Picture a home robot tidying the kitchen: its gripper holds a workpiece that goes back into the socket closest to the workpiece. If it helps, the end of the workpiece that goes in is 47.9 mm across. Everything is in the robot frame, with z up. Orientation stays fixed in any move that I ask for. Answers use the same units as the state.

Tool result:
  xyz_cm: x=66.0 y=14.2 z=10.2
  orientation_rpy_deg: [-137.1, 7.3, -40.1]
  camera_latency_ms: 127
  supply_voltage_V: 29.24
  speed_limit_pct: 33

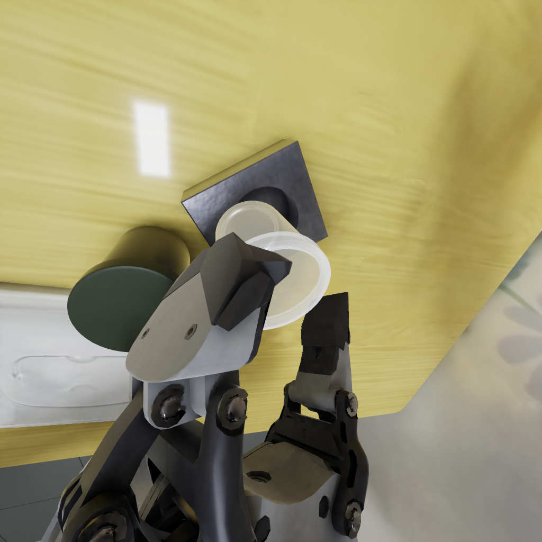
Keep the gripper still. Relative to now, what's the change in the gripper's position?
x=0.0 y=0.0 z=0.0
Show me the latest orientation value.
[-137.1, 7.3, -40.1]
